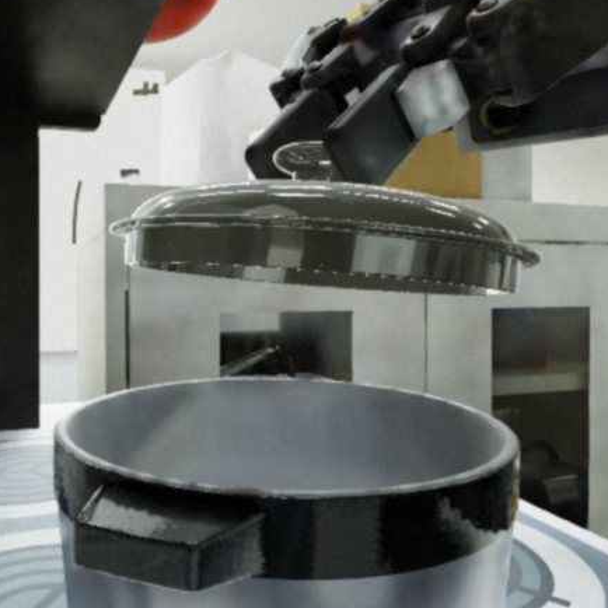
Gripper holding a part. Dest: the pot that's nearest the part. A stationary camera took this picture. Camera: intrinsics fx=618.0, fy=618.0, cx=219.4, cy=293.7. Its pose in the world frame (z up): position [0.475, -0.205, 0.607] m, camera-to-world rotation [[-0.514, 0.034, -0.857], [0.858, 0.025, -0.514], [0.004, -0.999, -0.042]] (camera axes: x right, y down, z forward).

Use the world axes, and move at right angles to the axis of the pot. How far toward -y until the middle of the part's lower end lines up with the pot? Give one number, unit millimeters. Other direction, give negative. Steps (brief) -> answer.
Move to the right ≈ -9.4 mm, along [-0.41, 0.91, 0.00]
Move further from the camera ≈ -13.0 mm, along [-0.91, -0.41, 0.00]
y: -9.4 × 0.91 + -13.0 × -0.41 = -3.2 mm
So: 3.2

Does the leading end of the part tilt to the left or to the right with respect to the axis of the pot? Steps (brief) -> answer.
Leading end at [311, 281]
30 mm back along its center line: [320, 182]
If it were straight, that would be at [312, 181]
The difference has a component of 7.9 px to the right
At about 3.35 px/mm, that's 7.9 / 3.35 = 2.4 mm
Its tail end leans asin(2.4 / 30) = 5° that way, so its leading end points to the left
So: left

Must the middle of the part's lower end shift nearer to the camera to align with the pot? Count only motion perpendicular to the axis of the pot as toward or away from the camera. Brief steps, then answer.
Leading end at [311, 281], pot at [278, 415]
Gap along the axis ≈ 38.3 mm
Pushed straight in, it lands at [310, 406]
Its miss has a component of 10.0 px further from the camera
Scale that way ≈ 0.77 px/mm
Offset = 10.0 / 0.77 = 13.0 mm
So: yes

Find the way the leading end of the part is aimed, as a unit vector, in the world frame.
[0.08, -0.05, -1.00]

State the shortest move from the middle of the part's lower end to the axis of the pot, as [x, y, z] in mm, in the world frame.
[15.7, -3.3, 0.0]

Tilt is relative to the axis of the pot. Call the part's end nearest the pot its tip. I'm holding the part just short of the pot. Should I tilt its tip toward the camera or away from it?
Away from the camera.

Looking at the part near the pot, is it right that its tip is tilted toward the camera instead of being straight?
Yes

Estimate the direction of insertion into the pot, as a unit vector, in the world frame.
[0.00, 0.00, -1.00]

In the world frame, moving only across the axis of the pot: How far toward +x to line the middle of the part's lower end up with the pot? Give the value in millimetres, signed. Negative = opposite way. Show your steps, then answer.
Move to the right ≈ -9.4 mm, along [-0.41, 0.91, 0.00]
Move further from the camera ≈ -13.0 mm, along [-0.91, -0.41, 0.00]
x: -9.4 × -0.41 + -13.0 × -0.91 = 15.7 mm
So: 15.7
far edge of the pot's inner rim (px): [282, 378]
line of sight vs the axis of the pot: 77°
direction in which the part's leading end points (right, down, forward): [-0.09, 1.00, 0.00]
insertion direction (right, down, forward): [0.00, 1.00, 0.04]
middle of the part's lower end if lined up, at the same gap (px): [279, 281]
